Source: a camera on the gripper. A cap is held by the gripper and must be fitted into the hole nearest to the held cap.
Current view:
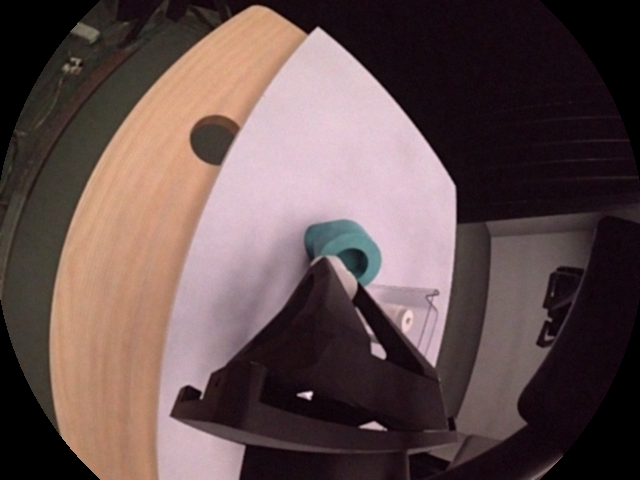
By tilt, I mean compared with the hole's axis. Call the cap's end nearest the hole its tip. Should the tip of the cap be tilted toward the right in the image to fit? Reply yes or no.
yes
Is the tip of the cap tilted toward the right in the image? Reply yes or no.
no
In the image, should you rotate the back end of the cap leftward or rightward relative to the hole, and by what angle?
Leftward, 5.4°
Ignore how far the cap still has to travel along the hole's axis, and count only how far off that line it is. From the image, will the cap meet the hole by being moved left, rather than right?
No
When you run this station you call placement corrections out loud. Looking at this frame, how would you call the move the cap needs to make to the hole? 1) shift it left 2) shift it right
2
